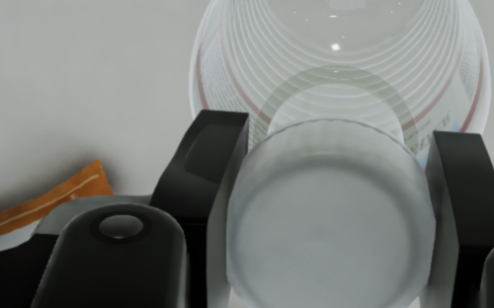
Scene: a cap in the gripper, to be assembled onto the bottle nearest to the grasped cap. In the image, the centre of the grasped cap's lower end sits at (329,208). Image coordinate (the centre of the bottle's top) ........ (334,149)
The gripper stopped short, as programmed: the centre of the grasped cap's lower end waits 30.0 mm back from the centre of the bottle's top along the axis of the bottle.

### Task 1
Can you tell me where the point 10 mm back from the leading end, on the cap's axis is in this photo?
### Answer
(328,235)

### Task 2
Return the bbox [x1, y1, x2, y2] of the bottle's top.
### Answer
[251, 67, 418, 223]

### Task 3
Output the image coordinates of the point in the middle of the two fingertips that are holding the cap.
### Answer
(333,181)

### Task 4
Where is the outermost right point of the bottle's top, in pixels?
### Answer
(419,154)

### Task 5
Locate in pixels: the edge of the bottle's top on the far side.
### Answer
(330,224)

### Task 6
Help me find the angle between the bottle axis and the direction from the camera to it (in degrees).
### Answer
22 degrees

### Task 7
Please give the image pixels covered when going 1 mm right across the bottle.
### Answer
5.7

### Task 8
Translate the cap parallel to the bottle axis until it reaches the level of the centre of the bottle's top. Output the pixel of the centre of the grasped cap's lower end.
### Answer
(334,132)

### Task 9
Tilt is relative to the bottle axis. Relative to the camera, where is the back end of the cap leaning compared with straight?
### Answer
Toward the camera

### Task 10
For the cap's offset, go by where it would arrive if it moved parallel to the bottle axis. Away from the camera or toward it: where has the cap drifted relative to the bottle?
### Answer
Toward it

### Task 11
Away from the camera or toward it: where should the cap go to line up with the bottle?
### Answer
Away from it
